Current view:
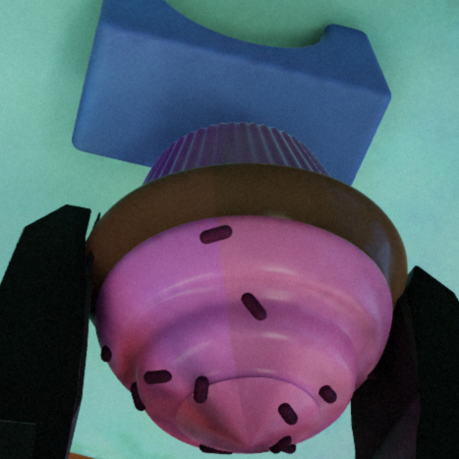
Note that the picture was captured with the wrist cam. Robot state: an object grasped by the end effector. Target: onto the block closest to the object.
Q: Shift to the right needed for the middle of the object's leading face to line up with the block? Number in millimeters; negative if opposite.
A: 0
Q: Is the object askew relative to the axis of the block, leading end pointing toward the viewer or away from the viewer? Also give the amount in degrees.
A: Toward, 8 degrees
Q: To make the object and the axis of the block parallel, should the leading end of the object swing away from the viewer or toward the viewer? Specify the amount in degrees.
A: Away, 8 degrees
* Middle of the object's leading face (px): (235, 182)
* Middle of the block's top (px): (230, 126)
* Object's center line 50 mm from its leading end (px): (249, 442)
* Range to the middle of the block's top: 16.8 cm
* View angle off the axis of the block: 32 degrees
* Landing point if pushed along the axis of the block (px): (232, 127)
